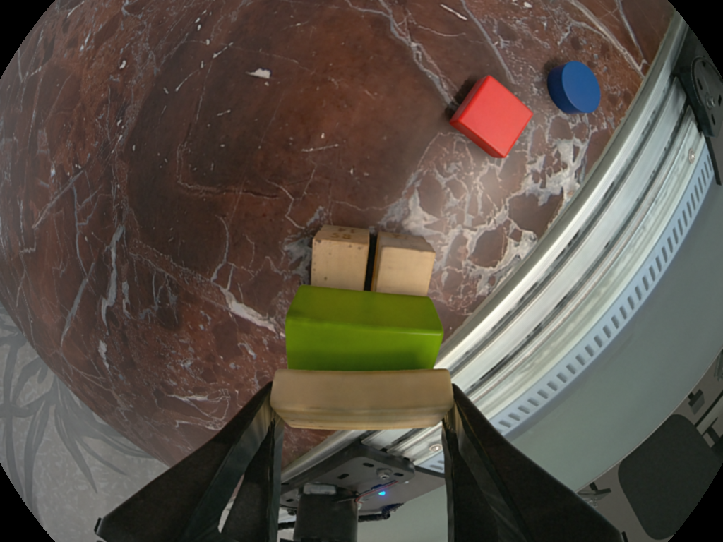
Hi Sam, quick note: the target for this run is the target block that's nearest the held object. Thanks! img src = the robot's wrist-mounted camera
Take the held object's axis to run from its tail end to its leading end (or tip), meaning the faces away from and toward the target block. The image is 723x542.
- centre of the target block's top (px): [361, 357]
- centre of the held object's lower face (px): [362, 385]
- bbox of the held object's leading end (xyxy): [274, 366, 449, 396]
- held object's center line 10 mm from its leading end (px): [362, 410]
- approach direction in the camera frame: [0.03, -0.39, 0.92]
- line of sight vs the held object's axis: 68°
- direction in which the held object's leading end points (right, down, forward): [0.01, -0.70, 0.71]
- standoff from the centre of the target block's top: 9.0 mm
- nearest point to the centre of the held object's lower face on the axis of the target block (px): [361, 373]
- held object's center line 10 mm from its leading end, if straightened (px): [361, 405]
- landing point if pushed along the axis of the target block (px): [362, 369]
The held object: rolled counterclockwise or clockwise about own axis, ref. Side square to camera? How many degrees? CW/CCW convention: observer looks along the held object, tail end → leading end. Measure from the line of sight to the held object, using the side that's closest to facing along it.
1° counterclockwise
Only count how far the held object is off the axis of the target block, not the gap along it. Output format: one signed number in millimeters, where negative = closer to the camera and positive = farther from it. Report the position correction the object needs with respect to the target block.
-6.6
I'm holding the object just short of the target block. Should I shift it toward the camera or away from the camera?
I should shift it toward the camera.
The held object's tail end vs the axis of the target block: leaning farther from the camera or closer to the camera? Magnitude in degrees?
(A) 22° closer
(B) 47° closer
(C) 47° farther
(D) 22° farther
D
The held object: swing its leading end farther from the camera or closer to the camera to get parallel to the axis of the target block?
farther
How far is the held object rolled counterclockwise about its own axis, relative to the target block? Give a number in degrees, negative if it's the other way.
+6
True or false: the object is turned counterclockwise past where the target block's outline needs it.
True
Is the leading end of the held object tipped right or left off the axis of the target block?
left
